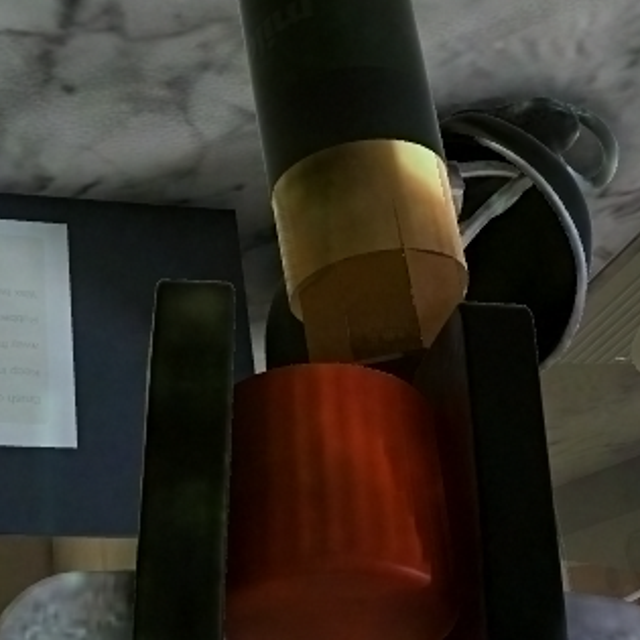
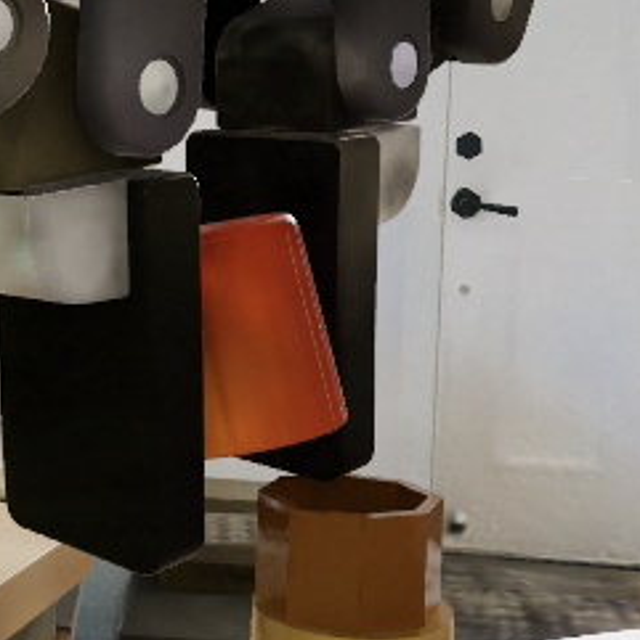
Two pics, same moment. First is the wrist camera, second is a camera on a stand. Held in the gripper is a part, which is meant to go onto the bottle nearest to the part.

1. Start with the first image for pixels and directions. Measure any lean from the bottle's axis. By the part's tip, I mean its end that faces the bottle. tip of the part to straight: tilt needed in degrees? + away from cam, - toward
-11°
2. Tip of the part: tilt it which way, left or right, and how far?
4° to the left
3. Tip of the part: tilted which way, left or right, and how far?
4° to the right
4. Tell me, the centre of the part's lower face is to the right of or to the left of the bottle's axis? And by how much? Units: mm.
9 mm left
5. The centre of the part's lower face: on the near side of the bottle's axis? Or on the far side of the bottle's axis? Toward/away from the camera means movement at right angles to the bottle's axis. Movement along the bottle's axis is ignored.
Near side
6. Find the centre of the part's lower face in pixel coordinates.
(318, 424)
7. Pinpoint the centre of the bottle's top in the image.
(398, 384)
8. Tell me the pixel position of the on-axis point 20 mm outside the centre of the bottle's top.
(433, 569)
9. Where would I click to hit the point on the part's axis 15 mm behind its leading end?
(329, 566)
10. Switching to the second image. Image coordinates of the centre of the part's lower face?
(232, 435)
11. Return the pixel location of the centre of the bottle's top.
(349, 493)
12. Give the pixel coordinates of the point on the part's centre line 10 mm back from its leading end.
(216, 338)
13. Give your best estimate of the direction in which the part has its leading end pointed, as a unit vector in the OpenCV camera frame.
[0.17, 0.99, 0.02]
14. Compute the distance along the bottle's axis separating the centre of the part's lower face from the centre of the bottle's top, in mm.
6
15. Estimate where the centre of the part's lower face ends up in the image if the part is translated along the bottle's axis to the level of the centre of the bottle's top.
(230, 497)
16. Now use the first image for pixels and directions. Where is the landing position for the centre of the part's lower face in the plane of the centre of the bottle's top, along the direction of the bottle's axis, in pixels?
(309, 365)
